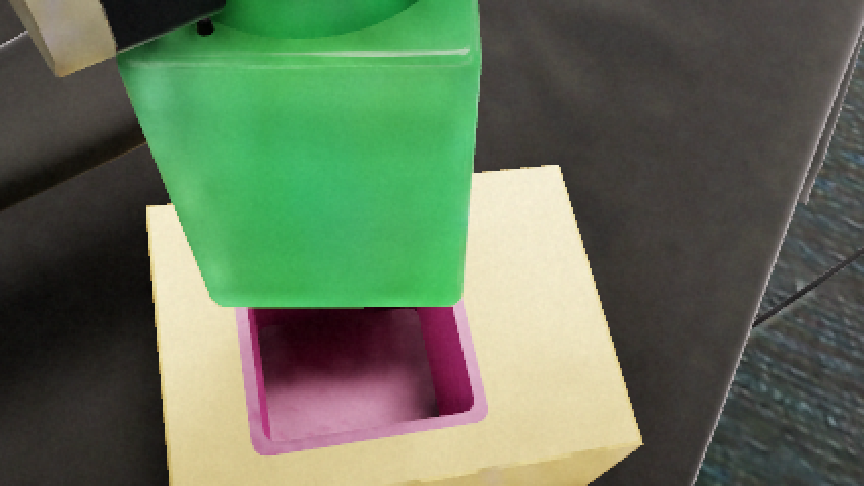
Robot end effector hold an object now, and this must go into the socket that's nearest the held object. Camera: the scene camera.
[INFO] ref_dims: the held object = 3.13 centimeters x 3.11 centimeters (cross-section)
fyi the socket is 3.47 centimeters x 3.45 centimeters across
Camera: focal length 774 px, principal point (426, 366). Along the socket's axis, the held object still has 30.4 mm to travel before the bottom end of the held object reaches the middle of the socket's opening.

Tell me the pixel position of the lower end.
(343, 214)

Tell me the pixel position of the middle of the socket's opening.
(355, 329)

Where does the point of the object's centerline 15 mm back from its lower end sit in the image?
(331, 127)

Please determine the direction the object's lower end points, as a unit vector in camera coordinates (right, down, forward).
[0.00, 0.50, 0.86]

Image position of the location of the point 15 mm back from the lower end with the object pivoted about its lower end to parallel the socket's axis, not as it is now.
(344, 143)

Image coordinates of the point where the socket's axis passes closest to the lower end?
(361, 235)

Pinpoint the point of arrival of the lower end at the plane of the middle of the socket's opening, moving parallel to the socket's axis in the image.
(341, 312)

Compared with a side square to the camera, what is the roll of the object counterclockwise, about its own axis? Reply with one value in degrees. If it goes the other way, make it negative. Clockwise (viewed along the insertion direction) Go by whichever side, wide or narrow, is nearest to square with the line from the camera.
-8.5

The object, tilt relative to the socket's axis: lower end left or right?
right

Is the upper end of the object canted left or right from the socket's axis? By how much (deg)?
6.2 degrees left

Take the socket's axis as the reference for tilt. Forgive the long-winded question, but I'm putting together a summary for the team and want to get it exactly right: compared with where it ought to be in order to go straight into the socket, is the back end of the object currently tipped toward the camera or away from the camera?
Away

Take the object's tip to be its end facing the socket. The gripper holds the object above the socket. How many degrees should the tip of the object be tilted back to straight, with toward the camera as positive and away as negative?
-9.0°

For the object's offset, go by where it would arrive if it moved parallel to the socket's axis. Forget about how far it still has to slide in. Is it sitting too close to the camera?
No

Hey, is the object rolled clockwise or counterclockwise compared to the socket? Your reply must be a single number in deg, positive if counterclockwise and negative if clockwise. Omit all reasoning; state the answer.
-11.4

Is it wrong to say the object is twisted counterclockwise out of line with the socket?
Yes

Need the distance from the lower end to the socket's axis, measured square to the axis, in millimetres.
3.9
